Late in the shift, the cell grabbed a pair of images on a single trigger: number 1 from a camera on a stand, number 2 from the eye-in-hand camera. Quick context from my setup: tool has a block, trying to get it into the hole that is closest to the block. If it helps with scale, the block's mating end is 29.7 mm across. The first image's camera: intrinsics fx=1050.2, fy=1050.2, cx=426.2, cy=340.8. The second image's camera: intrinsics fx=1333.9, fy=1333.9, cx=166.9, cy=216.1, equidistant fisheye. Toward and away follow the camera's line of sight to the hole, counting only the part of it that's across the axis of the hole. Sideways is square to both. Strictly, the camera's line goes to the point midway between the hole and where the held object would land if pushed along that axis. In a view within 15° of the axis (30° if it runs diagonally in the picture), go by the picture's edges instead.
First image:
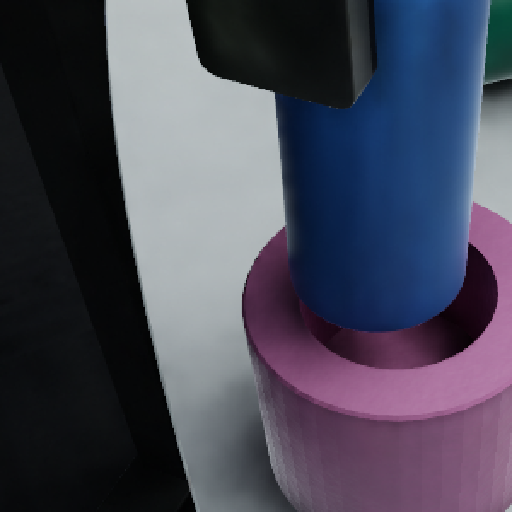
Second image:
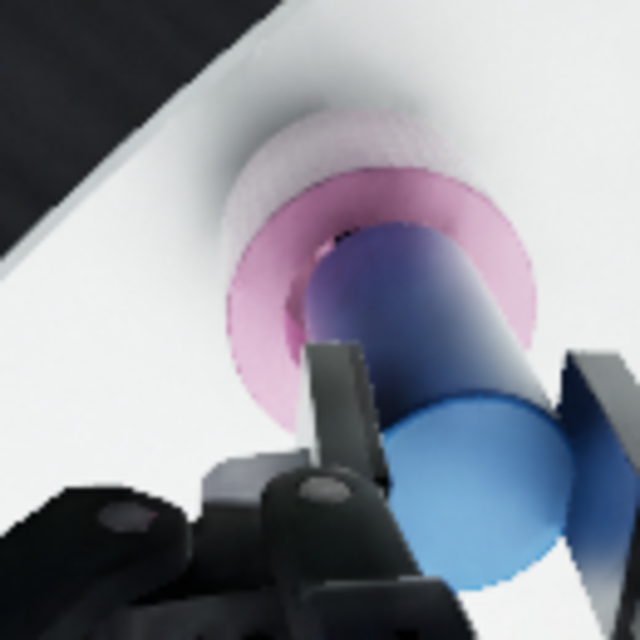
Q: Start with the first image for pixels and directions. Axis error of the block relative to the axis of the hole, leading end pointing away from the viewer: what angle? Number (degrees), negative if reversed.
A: -0.2
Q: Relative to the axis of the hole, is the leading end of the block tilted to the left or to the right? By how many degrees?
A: Left, 1.5 degrees
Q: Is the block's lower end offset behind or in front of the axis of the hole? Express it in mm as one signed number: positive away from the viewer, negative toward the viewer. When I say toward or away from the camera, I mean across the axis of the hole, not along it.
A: 2.2
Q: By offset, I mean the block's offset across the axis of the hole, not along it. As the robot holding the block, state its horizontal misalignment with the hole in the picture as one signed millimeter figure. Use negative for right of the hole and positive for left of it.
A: +3.4 mm
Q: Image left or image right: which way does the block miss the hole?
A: Image left
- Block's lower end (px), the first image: (378, 269)
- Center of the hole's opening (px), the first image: (398, 291)
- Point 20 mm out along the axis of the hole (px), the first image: (396, 202)
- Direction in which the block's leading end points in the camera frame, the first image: [-0.03, 0.65, 0.76]
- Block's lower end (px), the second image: (392, 303)
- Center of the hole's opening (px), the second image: (384, 319)
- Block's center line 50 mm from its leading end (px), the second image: (448, 455)
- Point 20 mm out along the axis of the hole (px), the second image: (401, 369)
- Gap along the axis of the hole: 3.1 mm
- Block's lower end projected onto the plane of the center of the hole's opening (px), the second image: (389, 296)
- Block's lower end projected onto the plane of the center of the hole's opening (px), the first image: (378, 282)
